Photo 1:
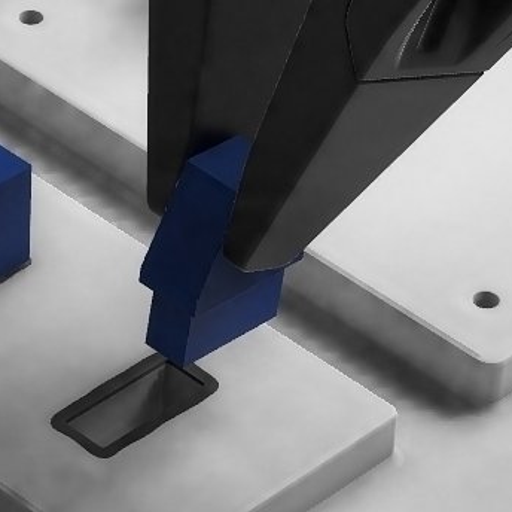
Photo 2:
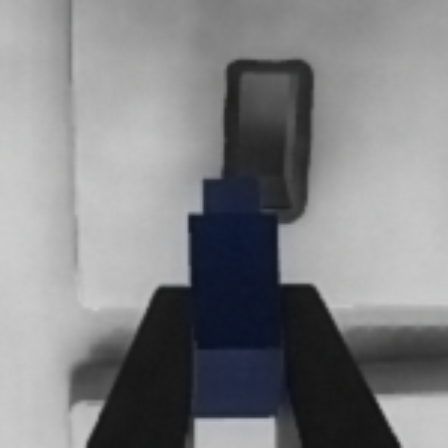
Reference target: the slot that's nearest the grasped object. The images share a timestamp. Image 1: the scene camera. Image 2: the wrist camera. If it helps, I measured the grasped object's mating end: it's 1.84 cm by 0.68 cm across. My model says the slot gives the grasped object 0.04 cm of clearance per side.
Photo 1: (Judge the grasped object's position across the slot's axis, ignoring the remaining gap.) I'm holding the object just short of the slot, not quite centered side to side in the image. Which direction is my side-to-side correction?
Leftward.
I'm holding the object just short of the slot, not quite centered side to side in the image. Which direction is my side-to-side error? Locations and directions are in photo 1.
Rightward.
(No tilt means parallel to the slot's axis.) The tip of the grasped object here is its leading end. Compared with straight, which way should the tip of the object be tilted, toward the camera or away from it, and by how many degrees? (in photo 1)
Away from the camera, 2°
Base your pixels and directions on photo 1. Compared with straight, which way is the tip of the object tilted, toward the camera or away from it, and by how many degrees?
Toward the camera, 2°
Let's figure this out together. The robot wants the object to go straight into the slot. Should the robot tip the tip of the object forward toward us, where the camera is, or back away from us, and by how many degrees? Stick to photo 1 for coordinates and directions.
Back away from us, 2 degrees.
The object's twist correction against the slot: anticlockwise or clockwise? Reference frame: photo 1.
The twist correction is clockwise.
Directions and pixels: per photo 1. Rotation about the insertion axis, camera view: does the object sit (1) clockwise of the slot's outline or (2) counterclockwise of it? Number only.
2
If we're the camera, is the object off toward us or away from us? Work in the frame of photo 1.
away from us
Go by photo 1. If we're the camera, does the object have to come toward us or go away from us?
toward us
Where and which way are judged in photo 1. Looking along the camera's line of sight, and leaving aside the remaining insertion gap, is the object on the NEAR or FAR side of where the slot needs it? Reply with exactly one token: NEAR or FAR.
FAR
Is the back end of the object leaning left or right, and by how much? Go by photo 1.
Right, 5°
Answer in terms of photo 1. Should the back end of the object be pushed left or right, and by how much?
Left, 5°
